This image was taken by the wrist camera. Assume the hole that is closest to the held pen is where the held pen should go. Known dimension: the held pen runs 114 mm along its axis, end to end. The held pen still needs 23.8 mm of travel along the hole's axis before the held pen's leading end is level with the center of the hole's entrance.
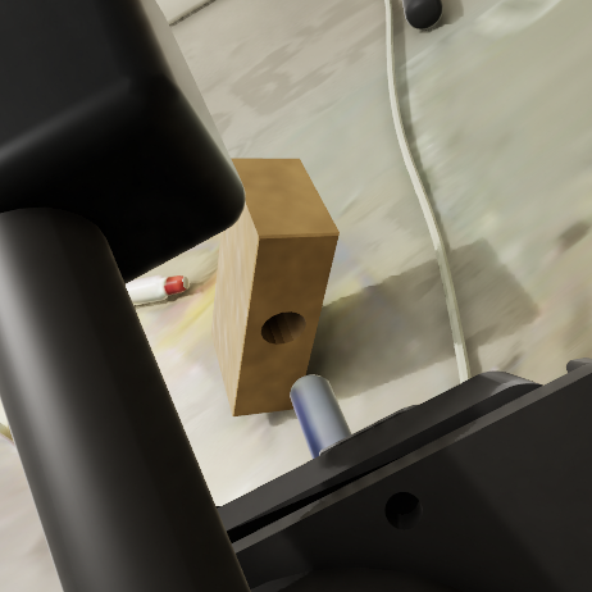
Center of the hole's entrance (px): (283, 328)
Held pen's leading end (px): (307, 384)
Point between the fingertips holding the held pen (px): (369, 536)
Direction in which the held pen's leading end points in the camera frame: [-0.30, -0.64, 0.71]
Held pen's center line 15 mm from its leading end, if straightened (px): (322, 423)
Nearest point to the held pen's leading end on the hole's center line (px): (303, 381)
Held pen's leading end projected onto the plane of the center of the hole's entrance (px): (287, 331)

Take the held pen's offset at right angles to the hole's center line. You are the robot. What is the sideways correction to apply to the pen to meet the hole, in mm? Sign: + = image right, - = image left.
-0.9 mm

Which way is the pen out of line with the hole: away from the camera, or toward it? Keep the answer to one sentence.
It is out of line away from the camera.

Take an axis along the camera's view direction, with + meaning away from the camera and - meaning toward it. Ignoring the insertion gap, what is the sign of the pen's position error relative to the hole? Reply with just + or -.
+

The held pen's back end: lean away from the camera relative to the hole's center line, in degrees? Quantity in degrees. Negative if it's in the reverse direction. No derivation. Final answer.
-0.3
